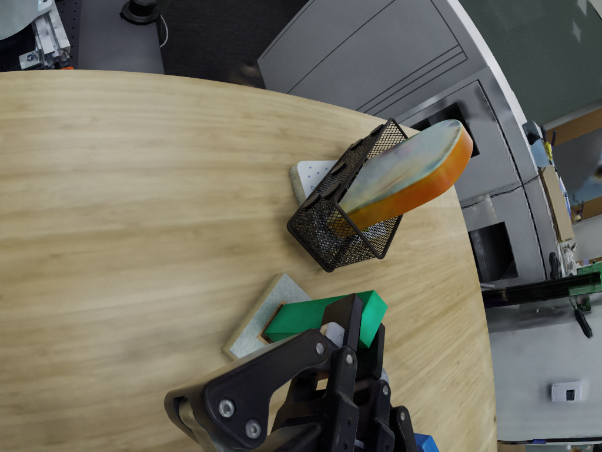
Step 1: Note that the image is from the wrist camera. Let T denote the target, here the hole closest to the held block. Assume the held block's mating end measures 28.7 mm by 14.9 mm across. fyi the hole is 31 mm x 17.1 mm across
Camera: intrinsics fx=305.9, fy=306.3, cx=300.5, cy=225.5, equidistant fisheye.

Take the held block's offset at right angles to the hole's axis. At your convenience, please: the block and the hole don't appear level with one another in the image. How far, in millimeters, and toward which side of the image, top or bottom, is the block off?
Toward the top, 1.3 mm
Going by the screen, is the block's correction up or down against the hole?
The correction is down on the screen.
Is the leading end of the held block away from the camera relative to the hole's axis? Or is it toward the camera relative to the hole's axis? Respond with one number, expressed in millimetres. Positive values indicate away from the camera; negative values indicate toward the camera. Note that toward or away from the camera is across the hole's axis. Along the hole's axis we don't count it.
1.1
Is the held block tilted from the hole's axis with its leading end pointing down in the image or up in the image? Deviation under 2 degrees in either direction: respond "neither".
neither
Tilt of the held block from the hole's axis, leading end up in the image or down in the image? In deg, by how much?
down, 1 degree
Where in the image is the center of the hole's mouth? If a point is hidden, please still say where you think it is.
(279, 326)
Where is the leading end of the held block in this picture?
(280, 324)
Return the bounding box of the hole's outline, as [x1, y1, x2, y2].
[259, 303, 296, 349]
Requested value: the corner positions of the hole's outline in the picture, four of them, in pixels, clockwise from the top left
(281, 303), (296, 317), (276, 349), (259, 335)
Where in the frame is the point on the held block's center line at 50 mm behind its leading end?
(324, 322)
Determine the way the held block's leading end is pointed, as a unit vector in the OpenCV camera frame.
[-0.59, 0.28, 0.76]
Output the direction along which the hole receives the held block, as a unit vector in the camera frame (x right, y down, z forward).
[-0.58, 0.27, 0.77]
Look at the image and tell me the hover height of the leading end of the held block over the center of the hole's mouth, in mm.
0.9 mm
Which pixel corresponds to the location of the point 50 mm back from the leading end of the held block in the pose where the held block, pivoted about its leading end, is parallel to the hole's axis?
(323, 323)
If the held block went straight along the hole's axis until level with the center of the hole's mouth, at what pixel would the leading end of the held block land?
(280, 324)
